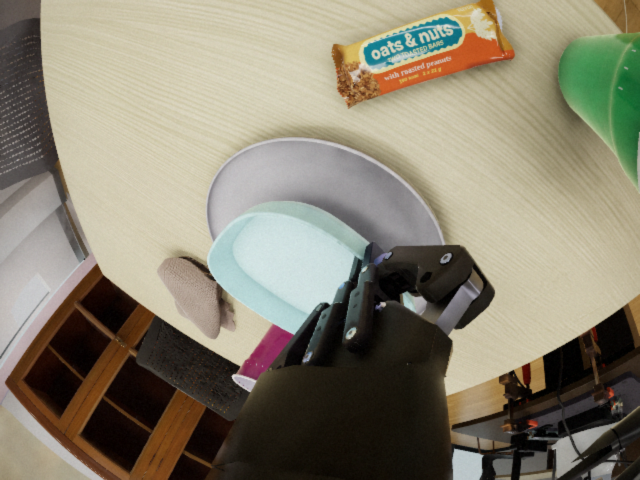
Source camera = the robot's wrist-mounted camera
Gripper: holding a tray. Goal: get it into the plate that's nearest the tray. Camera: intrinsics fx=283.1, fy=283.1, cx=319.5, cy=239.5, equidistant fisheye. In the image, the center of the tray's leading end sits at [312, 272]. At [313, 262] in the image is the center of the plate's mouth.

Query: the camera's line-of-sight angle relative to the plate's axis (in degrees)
50°

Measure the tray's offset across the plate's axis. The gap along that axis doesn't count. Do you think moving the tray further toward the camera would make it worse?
Yes

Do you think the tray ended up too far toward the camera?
Yes

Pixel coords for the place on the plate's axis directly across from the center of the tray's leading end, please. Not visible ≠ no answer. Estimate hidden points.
[307, 273]

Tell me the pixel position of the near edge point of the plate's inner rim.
[363, 156]

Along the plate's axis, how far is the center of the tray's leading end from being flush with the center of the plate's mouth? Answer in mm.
16.6 mm

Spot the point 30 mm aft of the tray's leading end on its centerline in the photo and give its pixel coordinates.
[301, 297]

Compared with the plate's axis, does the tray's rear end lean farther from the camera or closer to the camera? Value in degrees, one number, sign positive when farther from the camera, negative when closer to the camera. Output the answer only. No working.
6

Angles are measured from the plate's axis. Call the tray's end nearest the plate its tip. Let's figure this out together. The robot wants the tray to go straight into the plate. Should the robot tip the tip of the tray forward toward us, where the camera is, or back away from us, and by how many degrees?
Back away from us, 6 degrees.

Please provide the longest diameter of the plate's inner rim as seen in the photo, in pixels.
250 px

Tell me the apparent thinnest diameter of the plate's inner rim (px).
173 px

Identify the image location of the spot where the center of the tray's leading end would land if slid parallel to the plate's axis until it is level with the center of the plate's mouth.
[318, 260]

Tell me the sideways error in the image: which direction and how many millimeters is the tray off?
Right, 3.7 mm

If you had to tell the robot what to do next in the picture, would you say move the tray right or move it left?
I'd say move it left.

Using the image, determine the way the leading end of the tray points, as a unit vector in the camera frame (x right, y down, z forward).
[0.32, -0.71, 0.62]

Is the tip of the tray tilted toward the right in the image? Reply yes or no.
no

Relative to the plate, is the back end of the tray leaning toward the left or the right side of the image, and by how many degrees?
Toward the right side, 2 degrees
